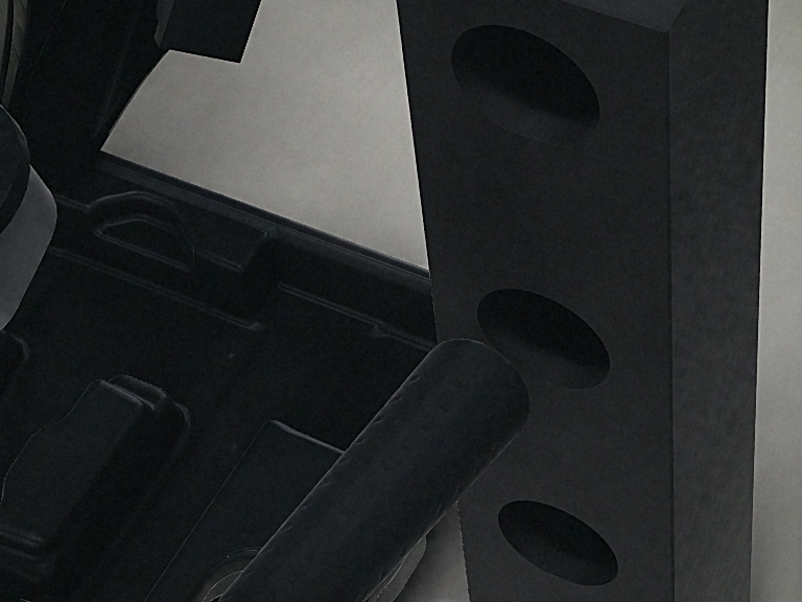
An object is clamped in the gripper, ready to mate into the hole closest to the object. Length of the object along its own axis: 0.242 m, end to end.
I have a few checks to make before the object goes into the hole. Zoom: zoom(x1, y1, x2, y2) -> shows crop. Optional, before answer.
zoom(240, 142, 700, 602)
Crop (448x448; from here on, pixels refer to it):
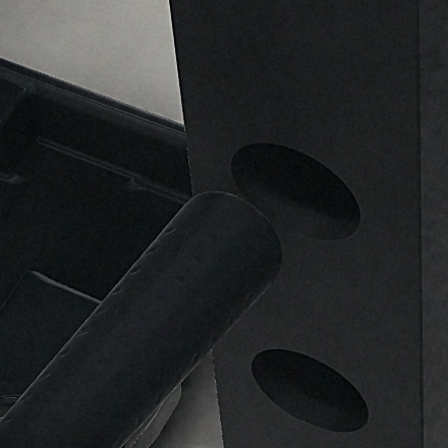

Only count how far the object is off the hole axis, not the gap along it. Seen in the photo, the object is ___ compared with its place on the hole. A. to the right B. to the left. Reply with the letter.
B

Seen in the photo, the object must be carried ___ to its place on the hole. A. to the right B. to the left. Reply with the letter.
A

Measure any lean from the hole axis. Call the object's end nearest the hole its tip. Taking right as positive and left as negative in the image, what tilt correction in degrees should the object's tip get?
-8°

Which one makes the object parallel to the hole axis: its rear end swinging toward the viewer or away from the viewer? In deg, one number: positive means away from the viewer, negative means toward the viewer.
13

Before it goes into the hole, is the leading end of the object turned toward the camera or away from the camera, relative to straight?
away

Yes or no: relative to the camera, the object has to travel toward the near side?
Yes

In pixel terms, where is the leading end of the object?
(235,236)

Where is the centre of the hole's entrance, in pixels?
(295,192)

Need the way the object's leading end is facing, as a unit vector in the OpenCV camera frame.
[0.51, -0.53, 0.67]

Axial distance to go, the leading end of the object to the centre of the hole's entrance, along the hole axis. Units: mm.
13.1 mm

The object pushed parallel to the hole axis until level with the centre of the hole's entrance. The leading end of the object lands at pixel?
(265,185)
